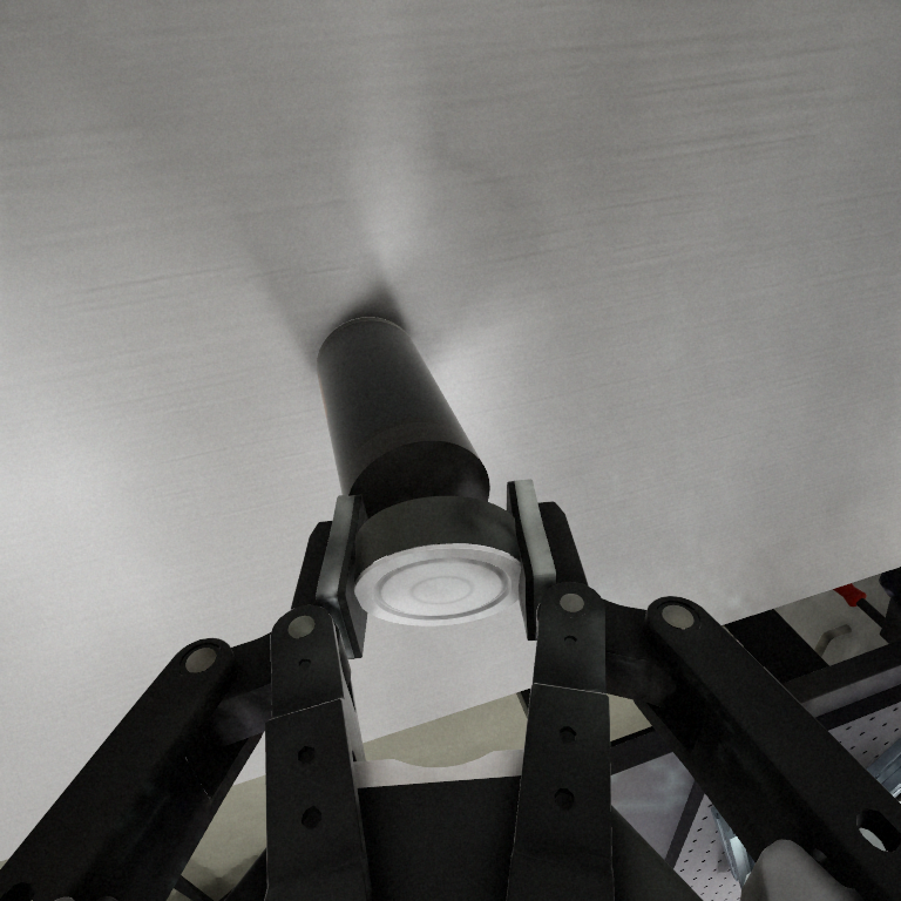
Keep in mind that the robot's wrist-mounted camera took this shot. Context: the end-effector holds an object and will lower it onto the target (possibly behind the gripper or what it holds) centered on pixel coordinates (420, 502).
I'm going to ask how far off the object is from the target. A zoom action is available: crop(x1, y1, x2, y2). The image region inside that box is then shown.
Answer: crop(230, 390, 570, 730)
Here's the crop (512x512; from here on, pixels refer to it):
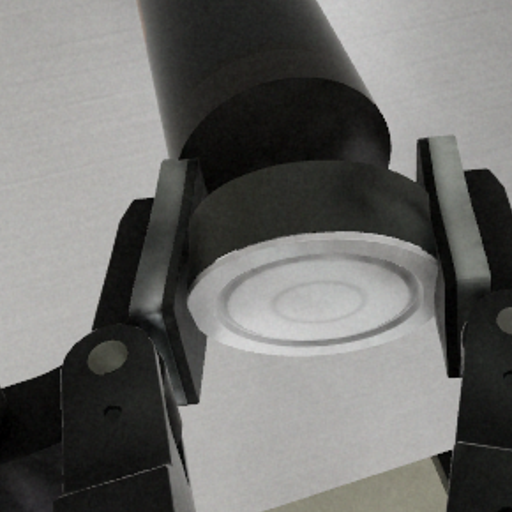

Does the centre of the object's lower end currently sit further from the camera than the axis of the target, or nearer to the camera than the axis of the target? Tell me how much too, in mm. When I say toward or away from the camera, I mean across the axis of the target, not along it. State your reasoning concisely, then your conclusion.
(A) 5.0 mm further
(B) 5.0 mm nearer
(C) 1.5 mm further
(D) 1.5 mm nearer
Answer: Leading end at (313, 230), target at (286, 170)
Gap along the axis ≈ 18.0 mm
Pushed straight on, it lands at (287, 163)
Its miss has a component of 6.3 px nearer to the camera
Scale that way ≈ 4.15 px/mm
Offset = 6.3 / 4.15 = 1.5 mm
So: D

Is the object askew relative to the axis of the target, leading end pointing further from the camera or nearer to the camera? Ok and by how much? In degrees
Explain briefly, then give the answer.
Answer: If it were straight, the object would be seen about 46° from end-on
It's seen about 60° from end-on
Its rear end leans 60 - 46 = 14° further from the camera, so its leading end points nearer to the camera
So: Nearer, 14 degrees
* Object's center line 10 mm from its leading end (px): (317, 286)
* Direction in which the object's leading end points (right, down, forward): [-0.08, -0.77, 0.63]
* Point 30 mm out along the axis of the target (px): (333, 291)
